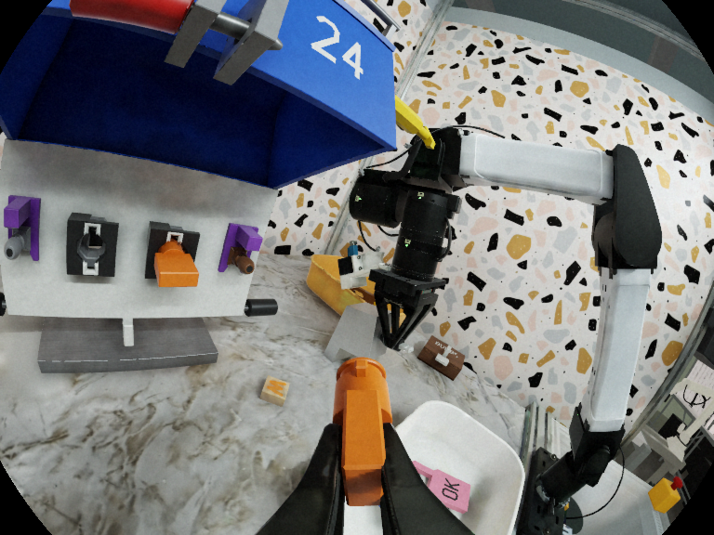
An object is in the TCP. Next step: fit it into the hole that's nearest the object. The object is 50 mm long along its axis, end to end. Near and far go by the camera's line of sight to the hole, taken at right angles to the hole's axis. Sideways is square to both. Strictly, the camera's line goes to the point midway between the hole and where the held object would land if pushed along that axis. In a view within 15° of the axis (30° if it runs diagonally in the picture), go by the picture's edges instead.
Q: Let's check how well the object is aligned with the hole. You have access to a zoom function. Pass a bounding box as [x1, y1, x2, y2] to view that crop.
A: [350, 290, 450, 390]
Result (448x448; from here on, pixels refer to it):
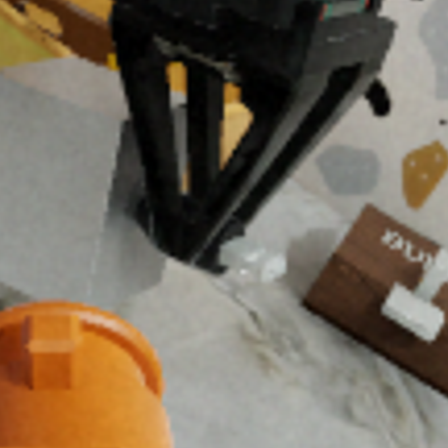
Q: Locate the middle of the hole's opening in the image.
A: (145, 197)
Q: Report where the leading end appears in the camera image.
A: (141, 209)
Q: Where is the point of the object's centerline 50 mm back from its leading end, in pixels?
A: (278, 271)
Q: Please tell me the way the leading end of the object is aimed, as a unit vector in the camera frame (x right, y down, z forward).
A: [-0.76, -0.25, 0.59]
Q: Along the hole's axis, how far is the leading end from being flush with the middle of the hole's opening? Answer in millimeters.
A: 1.3 mm
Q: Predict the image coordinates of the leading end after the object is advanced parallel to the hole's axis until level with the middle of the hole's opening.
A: (138, 207)
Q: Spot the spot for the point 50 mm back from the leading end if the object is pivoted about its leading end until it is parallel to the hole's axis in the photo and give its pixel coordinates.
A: (281, 264)
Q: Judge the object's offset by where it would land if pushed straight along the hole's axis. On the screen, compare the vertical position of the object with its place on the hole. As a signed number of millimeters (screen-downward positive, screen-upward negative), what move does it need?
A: -3.9 mm
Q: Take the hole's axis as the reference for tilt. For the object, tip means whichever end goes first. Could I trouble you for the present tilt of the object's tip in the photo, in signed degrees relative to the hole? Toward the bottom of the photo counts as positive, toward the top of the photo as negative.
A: -3°
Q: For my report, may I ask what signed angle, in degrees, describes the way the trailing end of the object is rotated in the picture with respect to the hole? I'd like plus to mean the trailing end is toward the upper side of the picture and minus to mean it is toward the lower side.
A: -3°
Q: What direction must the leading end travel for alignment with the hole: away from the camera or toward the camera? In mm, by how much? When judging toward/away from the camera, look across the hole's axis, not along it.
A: Unclear from this view: somewhere between 7.0 mm toward and 6.0 mm away. I'd look again from closer, or from another side.
